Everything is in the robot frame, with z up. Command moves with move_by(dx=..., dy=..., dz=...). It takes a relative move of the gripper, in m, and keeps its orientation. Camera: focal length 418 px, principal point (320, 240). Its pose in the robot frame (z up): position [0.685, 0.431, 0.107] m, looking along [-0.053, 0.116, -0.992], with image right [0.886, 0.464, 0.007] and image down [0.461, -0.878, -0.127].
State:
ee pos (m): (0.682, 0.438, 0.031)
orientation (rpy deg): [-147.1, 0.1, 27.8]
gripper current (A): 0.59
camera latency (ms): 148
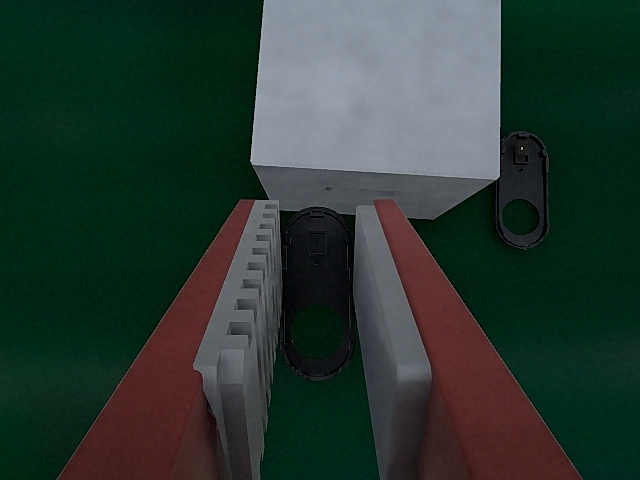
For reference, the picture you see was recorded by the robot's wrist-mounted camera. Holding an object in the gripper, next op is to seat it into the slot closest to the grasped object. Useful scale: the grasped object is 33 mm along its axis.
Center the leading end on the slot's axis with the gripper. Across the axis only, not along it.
move_by(dx=0.008, dy=0.004, dz=-0.008)
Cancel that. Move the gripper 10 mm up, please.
move_by(dx=0.000, dy=0.000, dz=0.010)
